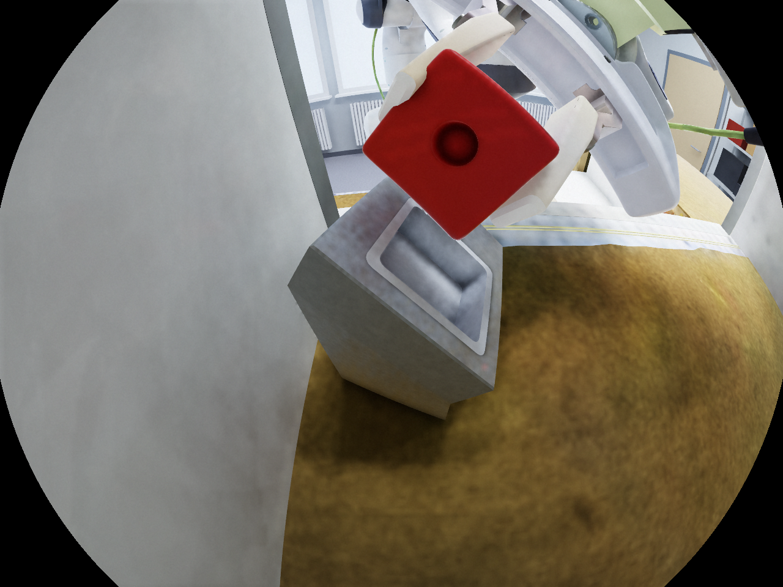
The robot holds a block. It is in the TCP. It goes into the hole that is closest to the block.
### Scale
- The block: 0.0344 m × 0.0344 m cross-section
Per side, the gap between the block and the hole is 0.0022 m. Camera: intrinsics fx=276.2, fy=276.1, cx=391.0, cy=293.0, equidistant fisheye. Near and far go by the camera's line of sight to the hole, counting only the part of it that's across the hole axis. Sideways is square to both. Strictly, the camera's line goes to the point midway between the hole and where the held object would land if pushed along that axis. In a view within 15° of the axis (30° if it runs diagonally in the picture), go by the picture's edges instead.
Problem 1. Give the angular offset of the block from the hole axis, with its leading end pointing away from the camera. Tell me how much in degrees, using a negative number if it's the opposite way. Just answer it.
-5.2

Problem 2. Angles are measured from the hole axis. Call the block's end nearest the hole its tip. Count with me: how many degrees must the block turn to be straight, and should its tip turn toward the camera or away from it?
5.2 degrees, away from the camera.

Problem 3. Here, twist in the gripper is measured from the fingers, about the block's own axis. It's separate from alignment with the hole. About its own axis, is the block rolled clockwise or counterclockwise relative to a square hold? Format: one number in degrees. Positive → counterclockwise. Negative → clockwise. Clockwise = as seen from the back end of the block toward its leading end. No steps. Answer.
-8.5

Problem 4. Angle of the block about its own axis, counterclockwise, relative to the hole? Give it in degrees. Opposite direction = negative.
-9.0

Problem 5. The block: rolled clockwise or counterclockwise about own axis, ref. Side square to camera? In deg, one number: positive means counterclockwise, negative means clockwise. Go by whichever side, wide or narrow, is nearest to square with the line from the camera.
-6.4

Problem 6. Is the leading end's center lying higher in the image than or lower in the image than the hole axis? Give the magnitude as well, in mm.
higher, 22.3 mm

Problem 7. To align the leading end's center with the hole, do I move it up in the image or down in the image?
down

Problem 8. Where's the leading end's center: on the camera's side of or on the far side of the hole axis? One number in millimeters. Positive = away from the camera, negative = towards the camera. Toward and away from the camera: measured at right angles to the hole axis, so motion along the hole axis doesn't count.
-0.5
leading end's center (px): (425, 186)
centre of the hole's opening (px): (444, 266)
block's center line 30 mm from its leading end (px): (496, 113)
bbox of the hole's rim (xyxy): [376, 204, 487, 345]
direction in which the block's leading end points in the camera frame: [-0.59, 0.53, 0.61]
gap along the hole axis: 14.6 mm
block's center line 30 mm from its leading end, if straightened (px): (496, 113)
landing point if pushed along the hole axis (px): (396, 217)
